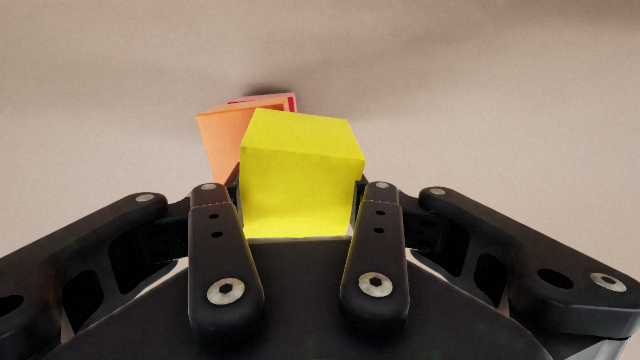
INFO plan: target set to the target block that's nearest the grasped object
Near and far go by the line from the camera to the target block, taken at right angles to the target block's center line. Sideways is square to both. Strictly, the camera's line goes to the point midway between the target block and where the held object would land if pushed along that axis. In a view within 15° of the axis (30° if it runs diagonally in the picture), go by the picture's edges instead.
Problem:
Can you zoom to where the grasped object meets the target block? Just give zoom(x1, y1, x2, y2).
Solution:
zoom(160, 20, 450, 310)
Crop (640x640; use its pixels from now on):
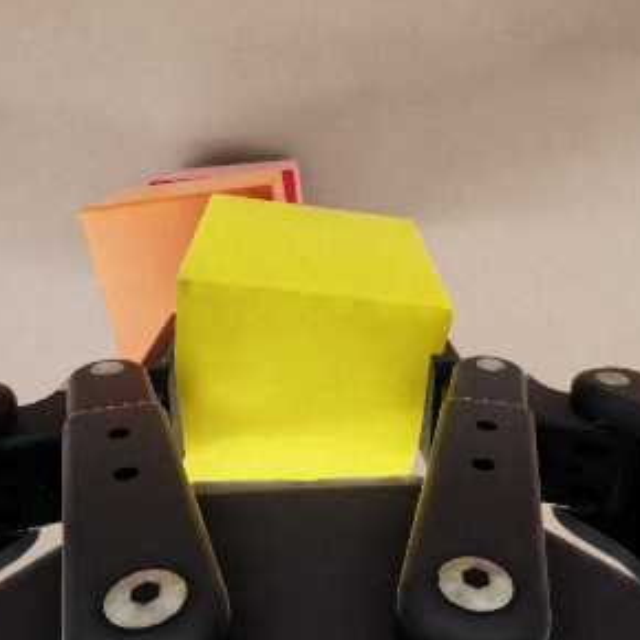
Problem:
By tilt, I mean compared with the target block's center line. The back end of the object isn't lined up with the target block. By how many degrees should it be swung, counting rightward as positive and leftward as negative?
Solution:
-3.9°
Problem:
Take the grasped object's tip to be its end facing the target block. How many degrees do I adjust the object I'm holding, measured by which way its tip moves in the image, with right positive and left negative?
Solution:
3.9°
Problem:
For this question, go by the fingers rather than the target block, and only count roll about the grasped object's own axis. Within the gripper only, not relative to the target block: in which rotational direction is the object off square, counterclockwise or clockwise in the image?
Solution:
Clockwise
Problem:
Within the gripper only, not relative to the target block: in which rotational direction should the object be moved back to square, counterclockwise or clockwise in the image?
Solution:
Counterclockwise
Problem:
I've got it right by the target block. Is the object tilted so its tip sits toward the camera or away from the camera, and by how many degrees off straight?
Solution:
Tip toward the camera, 8.9°
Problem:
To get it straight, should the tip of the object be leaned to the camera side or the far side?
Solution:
Lean it 8.9° to the far side.
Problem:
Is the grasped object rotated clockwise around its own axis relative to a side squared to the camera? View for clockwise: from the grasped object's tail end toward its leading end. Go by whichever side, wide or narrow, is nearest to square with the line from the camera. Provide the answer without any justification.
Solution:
yes
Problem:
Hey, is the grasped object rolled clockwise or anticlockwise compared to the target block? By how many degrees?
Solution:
clockwise, 15.4 degrees
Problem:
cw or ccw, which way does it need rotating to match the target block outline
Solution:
ccw
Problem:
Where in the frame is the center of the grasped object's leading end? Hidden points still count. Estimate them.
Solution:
(303, 296)
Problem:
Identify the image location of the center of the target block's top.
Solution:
(195, 290)
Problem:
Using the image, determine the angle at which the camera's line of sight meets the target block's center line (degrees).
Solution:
18.7 degrees
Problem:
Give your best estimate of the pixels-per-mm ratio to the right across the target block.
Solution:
3.9
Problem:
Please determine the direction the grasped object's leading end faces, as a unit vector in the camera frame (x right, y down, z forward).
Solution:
[-0.07, -0.52, 0.85]
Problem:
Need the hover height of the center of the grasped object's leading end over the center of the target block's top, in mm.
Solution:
6.2 mm
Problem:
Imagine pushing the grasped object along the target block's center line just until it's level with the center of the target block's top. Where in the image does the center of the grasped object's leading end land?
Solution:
(303, 290)
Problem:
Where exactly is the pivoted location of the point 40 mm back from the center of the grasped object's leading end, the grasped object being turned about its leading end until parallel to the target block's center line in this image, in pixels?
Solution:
(301, 352)
